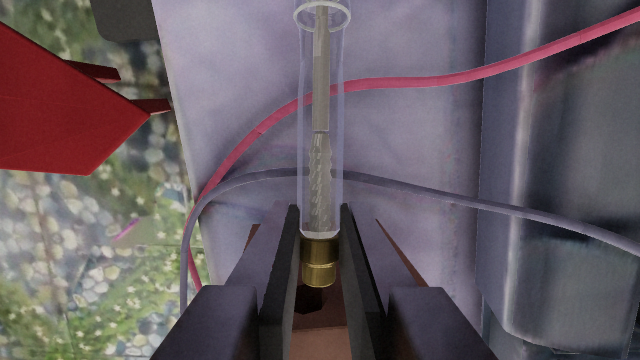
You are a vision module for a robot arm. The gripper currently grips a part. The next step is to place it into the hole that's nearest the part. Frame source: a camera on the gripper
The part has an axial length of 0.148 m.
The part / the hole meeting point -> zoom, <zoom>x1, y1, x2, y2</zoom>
<zoom>190, 110, 440, 360</zoom>
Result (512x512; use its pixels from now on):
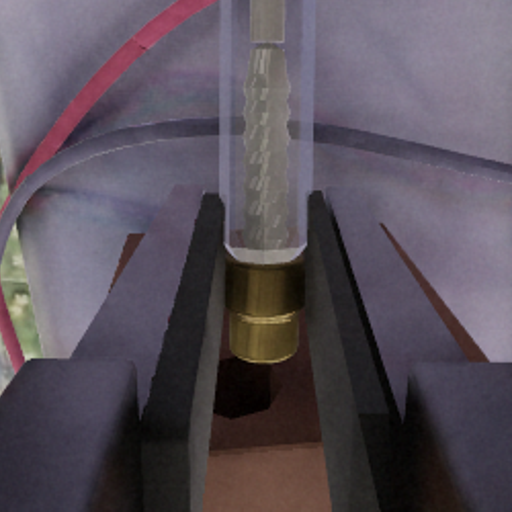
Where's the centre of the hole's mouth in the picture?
(235, 384)
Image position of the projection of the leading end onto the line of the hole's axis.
(234, 332)
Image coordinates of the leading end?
(263, 352)
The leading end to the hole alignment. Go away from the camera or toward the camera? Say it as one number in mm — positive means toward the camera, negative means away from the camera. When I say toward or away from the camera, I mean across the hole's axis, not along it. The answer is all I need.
-5
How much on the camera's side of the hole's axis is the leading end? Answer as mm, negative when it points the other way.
5
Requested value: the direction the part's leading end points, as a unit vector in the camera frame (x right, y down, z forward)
[-0.01, 1.00, 0.07]
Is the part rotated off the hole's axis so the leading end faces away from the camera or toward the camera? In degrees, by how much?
Toward, 10.5 deg
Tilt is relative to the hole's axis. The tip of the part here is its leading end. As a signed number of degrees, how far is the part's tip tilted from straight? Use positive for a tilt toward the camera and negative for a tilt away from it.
+10.5°
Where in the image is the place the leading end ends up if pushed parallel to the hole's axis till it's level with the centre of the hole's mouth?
(263, 407)
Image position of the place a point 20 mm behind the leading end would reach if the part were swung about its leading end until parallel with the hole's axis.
(262, 213)
